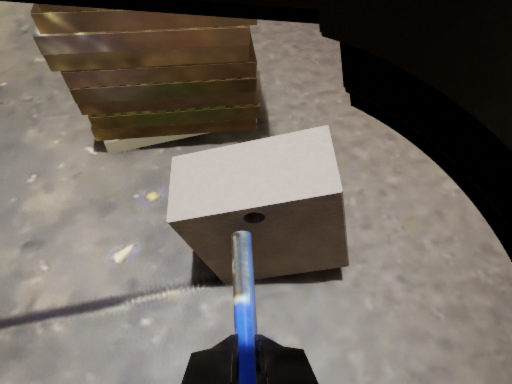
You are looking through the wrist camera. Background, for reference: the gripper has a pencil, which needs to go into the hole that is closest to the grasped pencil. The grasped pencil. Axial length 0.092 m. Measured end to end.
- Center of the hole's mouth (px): (254, 217)
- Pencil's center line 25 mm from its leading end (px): (244, 294)
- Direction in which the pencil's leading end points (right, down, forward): [-0.06, -0.86, 0.51]
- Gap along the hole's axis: 5 mm
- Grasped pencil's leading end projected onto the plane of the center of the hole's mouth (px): (240, 223)
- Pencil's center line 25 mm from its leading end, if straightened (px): (243, 293)
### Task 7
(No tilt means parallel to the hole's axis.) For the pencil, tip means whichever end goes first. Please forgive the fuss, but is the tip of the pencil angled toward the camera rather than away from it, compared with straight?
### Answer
Yes
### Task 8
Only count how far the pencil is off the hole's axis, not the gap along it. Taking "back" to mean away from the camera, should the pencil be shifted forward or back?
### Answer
forward
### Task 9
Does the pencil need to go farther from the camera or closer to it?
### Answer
Closer to the camera, by 5 mm.
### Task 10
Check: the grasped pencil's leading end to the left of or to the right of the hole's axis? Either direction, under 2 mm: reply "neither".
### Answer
Left
